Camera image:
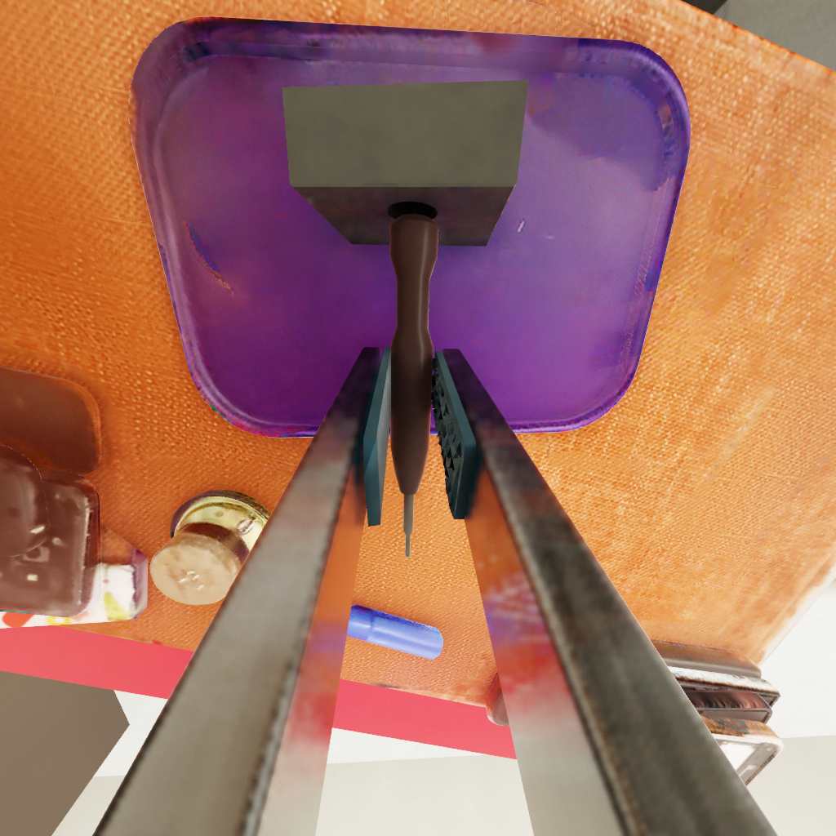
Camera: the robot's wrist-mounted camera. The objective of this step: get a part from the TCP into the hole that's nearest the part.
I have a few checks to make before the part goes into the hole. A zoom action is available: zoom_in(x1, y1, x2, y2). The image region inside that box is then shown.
zoom_in(280, 180, 560, 460)
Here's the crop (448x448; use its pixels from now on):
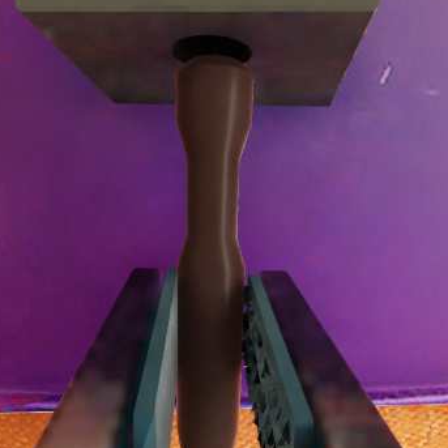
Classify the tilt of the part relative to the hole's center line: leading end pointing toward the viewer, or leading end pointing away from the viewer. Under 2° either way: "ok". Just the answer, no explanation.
ok
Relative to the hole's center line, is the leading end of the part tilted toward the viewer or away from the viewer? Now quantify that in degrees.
0°
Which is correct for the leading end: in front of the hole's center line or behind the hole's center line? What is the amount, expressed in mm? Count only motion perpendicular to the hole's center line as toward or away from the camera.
1.8 mm in front
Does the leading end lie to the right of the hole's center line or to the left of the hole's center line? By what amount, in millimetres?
0.7 mm right
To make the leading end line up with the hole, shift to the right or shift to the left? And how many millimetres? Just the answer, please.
0.7 mm left
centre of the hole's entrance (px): (211, 53)
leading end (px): (215, 66)
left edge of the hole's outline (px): (170, 51)
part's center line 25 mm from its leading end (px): (212, 215)
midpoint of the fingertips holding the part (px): (209, 315)
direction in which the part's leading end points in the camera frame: [0.03, -0.96, -0.29]
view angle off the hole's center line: 71°
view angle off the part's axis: 72°
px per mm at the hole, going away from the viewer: 2.3
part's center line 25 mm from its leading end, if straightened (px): (210, 215)
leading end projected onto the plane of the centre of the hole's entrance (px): (215, 49)
